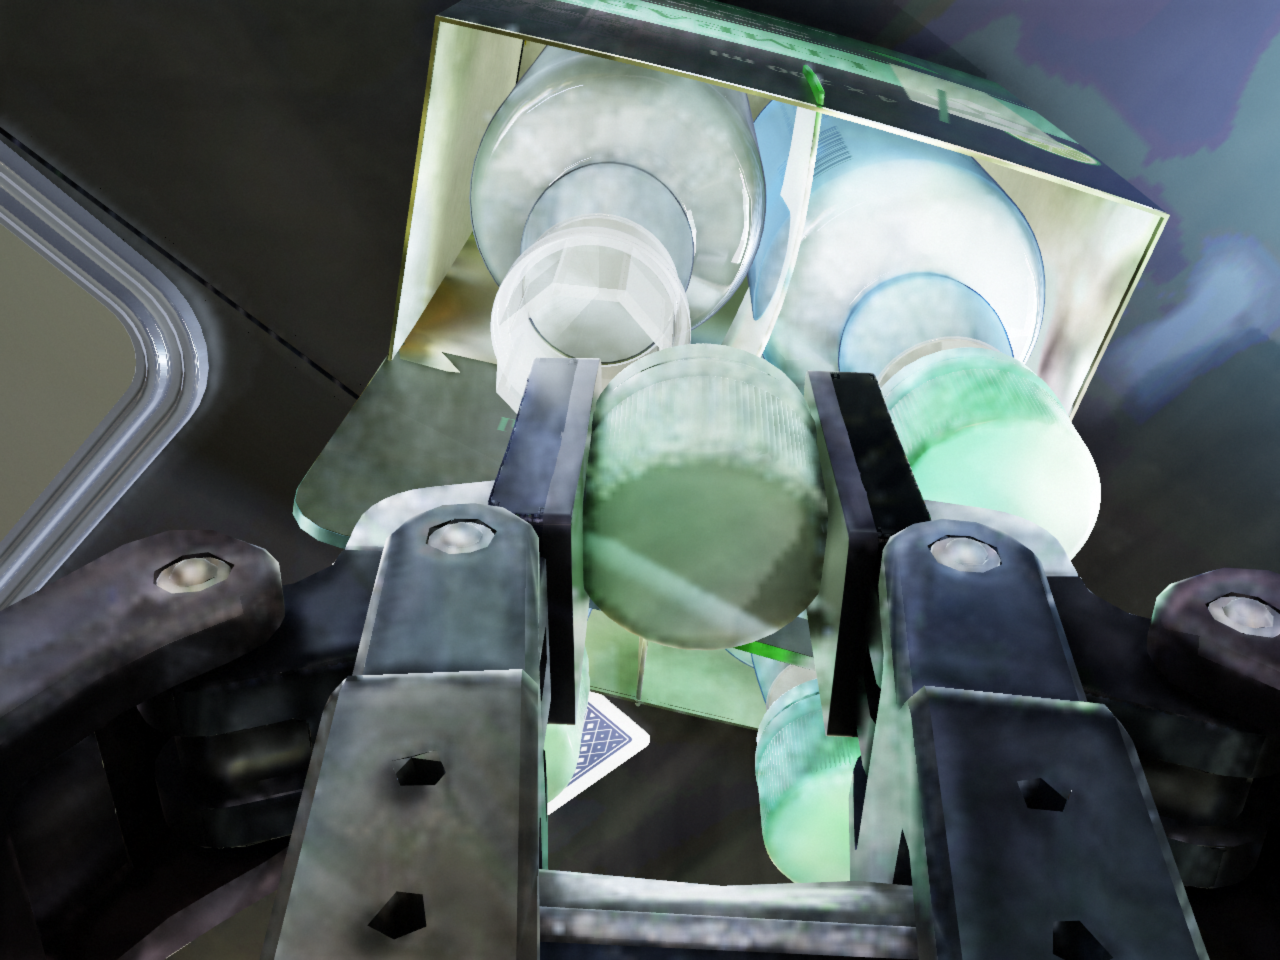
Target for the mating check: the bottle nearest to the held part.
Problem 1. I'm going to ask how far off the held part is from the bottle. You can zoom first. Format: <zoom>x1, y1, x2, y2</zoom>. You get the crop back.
<zoom>350, 120, 990, 760</zoom>
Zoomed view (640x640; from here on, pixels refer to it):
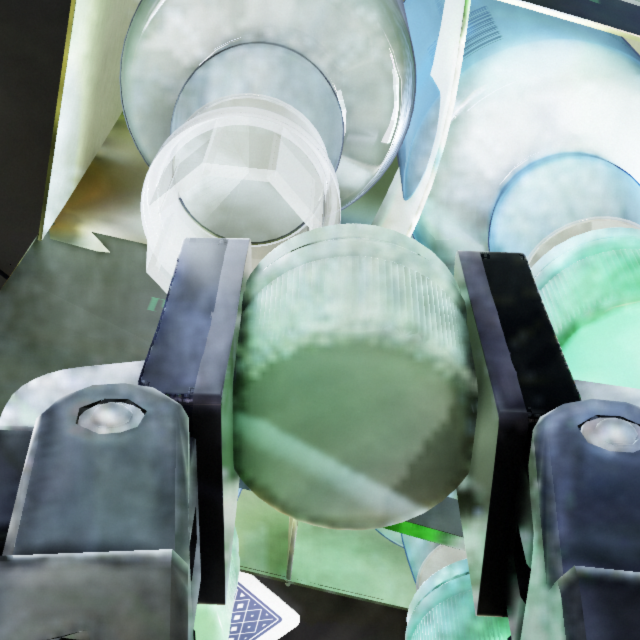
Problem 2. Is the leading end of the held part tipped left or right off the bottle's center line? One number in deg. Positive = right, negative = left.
-1
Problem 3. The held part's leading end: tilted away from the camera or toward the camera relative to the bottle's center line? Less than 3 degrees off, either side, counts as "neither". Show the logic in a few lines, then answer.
Leading end at [350, 324]
20 mm back along its center line: [352, 437]
If it were straight, that would be at [351, 421]
The difference has a component of 16.3 px away from the camera
At about 9.03 px/mm, that's 16.3 / 9.03 = 1.8 mm
Its rear end leans asin(1.8 / 20) = 5° that way, so its leading end points toward the camera
Final answer: Toward
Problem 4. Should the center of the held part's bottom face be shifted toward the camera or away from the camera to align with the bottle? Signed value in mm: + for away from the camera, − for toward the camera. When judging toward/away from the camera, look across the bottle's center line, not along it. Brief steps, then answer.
Leading end at [350, 324], bottle at [233, 248]
Gap along the axis ≈ 6.9 mm
Pushed straight on, it lands at [349, 297]
Its miss has a component of 38.0 px away from the camera
Scale that way ≈ 8.06 px/mm
Offset = 38.0 / 8.06 = 4.7 mm
Final answer: -4.7
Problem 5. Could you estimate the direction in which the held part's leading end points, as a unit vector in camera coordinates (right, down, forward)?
[0.03, -0.56, 0.83]
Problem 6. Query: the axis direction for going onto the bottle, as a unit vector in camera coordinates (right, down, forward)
[0.04, -0.48, 0.88]
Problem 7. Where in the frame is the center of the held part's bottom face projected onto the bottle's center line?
[227, 273]
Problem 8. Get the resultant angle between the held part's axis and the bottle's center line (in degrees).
5 degrees
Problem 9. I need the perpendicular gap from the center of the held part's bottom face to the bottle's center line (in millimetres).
14.5 mm
